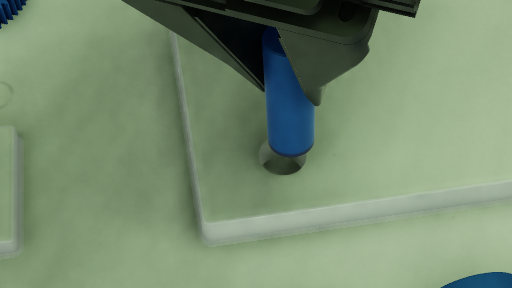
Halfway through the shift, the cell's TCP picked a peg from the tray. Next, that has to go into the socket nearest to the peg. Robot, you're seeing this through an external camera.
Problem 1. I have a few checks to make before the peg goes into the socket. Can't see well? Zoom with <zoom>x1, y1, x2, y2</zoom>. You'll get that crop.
<zoom>210, 20, 390, 200</zoom>
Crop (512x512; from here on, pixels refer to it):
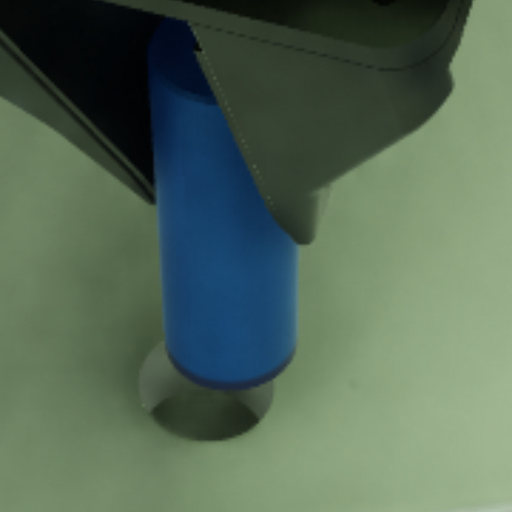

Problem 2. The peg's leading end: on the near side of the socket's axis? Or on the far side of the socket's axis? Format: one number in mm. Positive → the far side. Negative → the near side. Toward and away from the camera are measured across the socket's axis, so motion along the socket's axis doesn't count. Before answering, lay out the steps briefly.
Bottom at (231, 340), socket at (206, 384)
Gap along the axis ≈ 11.5 mm
Pushed straight in, it lands at (226, 394)
Its miss has a component of 8.7 px to the near side
Scale that way ≈ 6.58 px/mm
Offset = 8.7 / 6.58 = 1.3 mm
Answer: -1.3

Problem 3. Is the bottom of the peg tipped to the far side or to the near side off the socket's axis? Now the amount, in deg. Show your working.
If it were straight, the peg would be seen about 36° from end-on
It's seen about 38° from end-on
Its top leans 38 - 36 = 2° to the far side, so its bottom points to the near side
Answer: Near side, 2°

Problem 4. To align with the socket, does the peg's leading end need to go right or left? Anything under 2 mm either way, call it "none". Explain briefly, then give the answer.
Bottom at (231, 340), socket at (206, 384)
Gap along the axis ≈ 11.5 mm
Pushed straight in, it lands at (226, 394)
Its miss has a component of 21.1 px right
Scale that way ≈ 8.0 px/mm
Offset = 21.1 / 8.0 = 2.6 mm
Answer: Left

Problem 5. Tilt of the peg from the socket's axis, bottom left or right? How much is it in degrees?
Right, 4°

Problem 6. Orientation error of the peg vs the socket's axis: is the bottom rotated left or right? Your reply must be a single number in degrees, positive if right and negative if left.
4

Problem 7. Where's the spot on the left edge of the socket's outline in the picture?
(139, 379)

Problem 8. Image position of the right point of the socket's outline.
(273, 389)

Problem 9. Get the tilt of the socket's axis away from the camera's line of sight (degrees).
35°

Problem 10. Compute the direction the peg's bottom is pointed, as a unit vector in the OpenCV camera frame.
[0.06, 0.62, 0.78]

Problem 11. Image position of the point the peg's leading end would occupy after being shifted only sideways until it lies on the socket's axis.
(210, 330)
